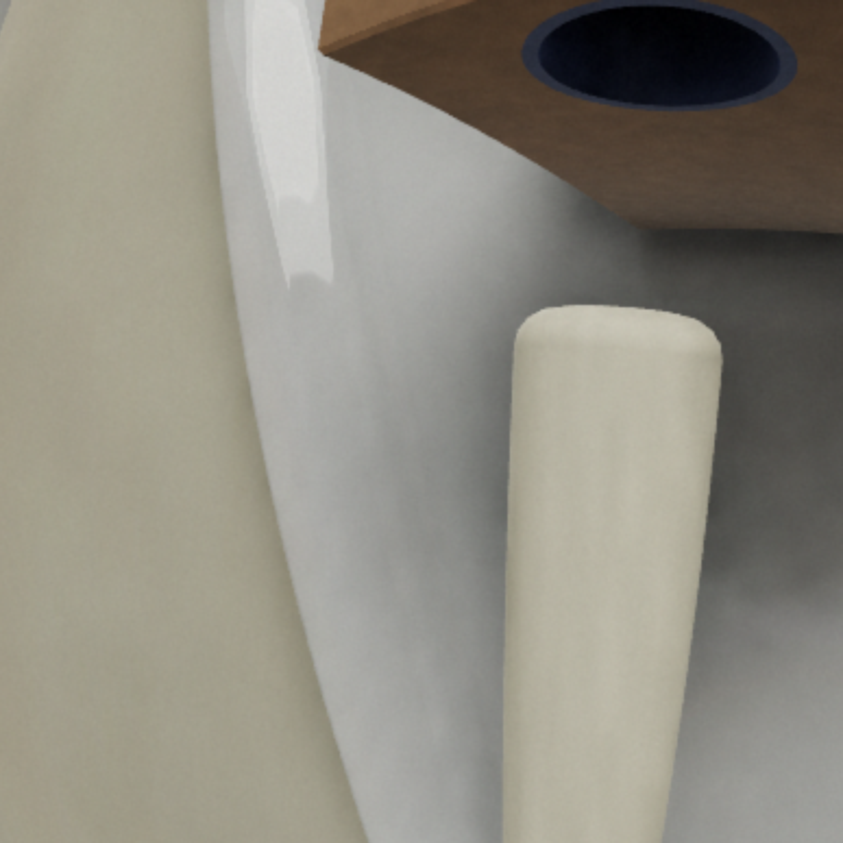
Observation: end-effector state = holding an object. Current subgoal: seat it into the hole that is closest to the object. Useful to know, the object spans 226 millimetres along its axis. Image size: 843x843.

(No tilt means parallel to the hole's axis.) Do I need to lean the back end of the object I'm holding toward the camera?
Yes.
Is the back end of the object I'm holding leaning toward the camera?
No.
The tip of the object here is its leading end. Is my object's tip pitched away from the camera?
No.
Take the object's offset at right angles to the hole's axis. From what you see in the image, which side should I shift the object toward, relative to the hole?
The right
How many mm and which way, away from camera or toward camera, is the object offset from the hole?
2.8 mm away from the camera.
